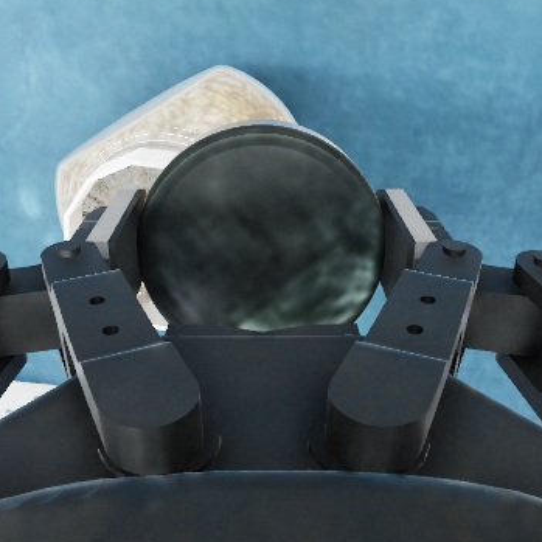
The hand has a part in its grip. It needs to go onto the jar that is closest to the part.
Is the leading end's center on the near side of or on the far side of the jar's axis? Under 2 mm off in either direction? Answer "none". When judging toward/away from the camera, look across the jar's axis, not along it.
Near side
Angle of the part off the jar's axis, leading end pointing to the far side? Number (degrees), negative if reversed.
+9
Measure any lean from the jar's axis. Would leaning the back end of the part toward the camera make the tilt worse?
Yes
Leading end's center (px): (261, 235)
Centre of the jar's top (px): (151, 251)
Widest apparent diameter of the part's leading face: 229 px
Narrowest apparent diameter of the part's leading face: 218 px
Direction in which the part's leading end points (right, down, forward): [-0.02, -0.22, 0.98]
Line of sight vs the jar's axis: 30°
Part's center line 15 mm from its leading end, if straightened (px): (257, 260)
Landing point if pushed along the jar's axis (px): (262, 225)
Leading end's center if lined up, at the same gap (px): (146, 261)
